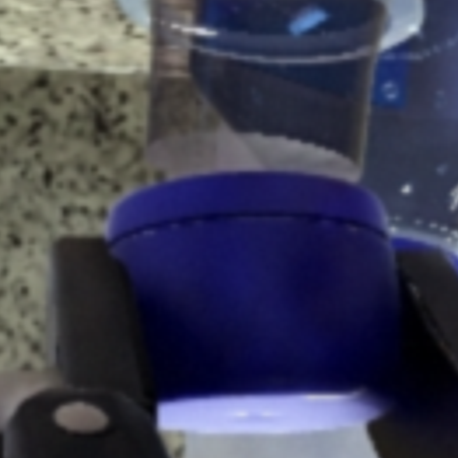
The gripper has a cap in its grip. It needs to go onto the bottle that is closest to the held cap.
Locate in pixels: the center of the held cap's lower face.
(243, 209)

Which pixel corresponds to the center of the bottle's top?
(251, 166)

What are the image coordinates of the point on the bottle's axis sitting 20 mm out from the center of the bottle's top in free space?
(232, 352)

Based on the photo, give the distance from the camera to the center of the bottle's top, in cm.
16.7 cm

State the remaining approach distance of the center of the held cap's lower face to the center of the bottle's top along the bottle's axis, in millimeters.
4.4 mm

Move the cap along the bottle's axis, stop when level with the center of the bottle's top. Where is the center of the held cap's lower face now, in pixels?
(247, 170)

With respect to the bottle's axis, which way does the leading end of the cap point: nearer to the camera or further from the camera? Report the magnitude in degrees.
further, 1°

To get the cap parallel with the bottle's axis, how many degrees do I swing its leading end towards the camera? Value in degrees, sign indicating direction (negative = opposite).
+1
